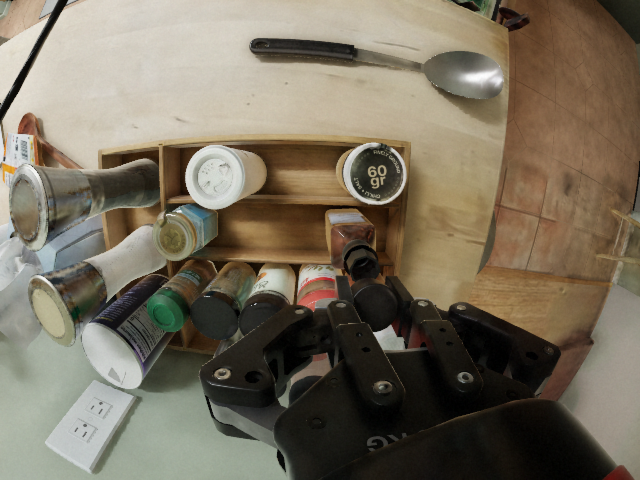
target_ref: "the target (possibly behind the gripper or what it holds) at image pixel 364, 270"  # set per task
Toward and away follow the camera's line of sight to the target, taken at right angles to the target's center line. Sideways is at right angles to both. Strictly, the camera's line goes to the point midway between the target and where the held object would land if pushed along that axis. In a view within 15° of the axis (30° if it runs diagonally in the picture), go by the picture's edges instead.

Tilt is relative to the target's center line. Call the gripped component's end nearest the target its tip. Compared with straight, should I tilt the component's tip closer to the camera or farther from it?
Closer to the camera.
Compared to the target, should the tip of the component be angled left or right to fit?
Right.
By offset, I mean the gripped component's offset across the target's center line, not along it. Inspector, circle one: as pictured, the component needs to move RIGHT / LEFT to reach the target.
Right
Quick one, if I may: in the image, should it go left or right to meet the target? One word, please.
right
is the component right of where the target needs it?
no
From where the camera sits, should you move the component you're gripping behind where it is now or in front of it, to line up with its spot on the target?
In front
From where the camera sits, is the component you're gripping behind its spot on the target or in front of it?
Behind
